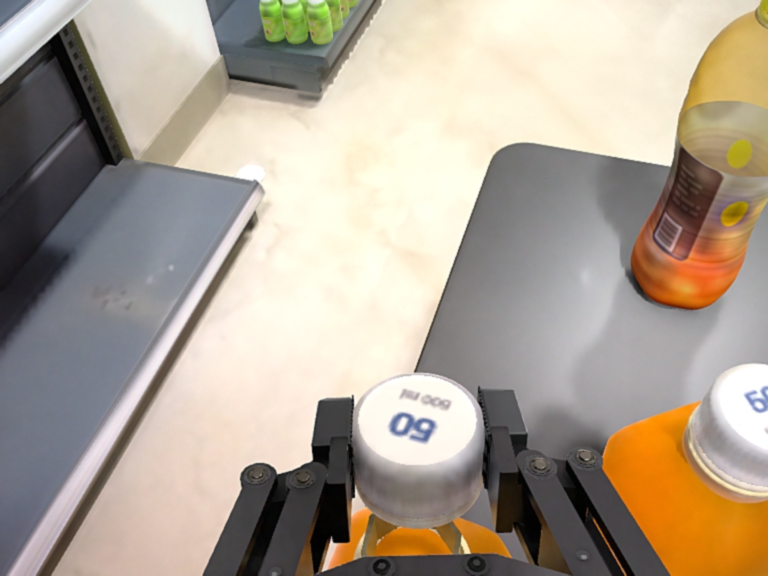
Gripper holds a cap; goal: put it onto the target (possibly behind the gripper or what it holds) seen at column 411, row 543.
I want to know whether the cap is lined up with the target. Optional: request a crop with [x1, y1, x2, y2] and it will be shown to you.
[310, 336, 550, 576]
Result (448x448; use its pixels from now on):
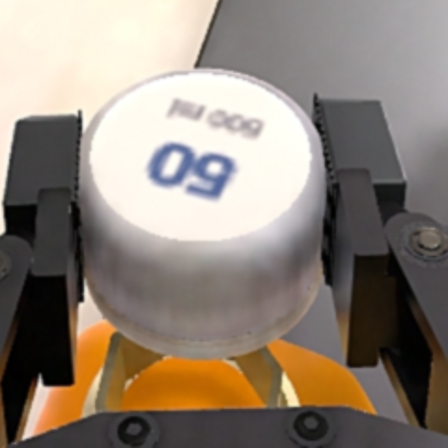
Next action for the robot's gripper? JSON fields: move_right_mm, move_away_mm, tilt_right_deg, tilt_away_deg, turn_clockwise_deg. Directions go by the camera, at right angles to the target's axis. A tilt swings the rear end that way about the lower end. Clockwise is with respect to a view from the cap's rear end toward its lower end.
{"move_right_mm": -2.5, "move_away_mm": -12.2, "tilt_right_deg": 0, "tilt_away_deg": -13, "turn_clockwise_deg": 0}
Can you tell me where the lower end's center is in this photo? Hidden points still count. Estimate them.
[202, 255]
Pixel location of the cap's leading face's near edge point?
[207, 361]
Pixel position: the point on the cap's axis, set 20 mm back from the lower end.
[200, 155]
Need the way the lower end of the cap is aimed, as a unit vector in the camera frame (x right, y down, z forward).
[0.04, 0.79, 0.61]
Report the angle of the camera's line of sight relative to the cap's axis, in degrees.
37°
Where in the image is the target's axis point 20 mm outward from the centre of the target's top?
[186, 333]
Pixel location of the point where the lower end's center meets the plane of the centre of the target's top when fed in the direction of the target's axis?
[203, 302]
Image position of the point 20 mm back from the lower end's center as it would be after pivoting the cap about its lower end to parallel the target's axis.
[200, 186]
